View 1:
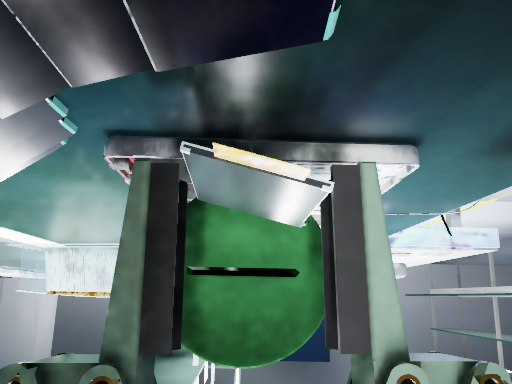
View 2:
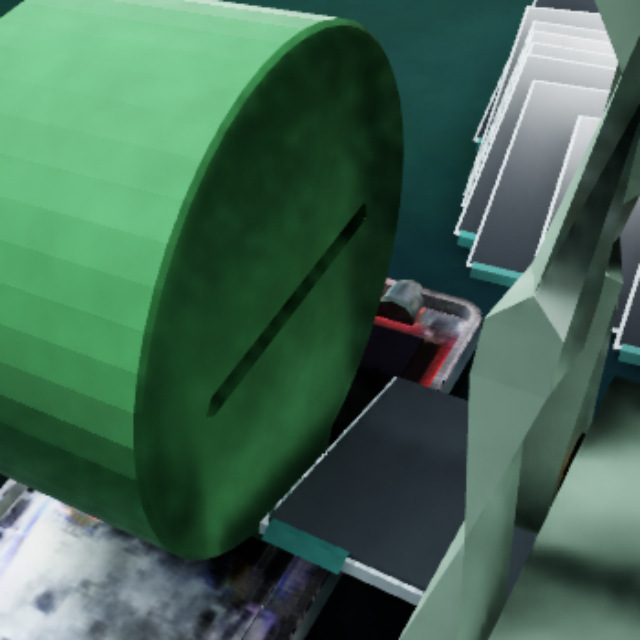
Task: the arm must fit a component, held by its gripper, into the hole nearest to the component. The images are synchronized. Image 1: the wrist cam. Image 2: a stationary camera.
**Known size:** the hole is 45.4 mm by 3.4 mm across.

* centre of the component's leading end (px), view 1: (251, 211)
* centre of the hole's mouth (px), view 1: (243, 271)
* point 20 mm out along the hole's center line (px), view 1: (243, 268)
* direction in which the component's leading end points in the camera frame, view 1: [-0.04, 0.24, 0.97]
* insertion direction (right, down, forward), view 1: [-0.03, 0.23, 0.97]
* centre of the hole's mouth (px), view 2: (292, 303)
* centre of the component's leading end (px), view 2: (328, 448)
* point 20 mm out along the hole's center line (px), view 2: (438, 347)
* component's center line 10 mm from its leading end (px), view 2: (394, 474)
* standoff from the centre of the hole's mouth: 5.9 mm
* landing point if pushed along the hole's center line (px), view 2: (291, 434)
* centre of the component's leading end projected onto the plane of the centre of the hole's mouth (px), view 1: (251, 214)

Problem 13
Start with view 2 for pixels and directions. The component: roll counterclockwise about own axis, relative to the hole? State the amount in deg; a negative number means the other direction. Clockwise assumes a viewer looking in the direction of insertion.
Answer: -14

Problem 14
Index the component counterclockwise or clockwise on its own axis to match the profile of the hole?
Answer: counterclockwise

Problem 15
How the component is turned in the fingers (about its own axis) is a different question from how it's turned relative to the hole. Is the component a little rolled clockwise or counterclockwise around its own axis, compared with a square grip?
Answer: clockwise

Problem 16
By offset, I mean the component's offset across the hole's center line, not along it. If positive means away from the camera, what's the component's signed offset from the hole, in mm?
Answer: +16.1 mm

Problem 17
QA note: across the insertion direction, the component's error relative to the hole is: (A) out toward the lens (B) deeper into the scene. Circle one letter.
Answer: B

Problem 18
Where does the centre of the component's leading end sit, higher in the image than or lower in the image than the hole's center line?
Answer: lower

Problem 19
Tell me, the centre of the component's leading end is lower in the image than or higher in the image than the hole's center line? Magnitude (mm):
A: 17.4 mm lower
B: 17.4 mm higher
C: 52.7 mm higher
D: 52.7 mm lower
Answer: A

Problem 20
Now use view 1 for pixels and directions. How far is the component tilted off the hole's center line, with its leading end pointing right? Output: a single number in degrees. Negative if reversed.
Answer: 0

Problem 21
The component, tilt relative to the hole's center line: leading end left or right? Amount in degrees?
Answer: 0 degrees
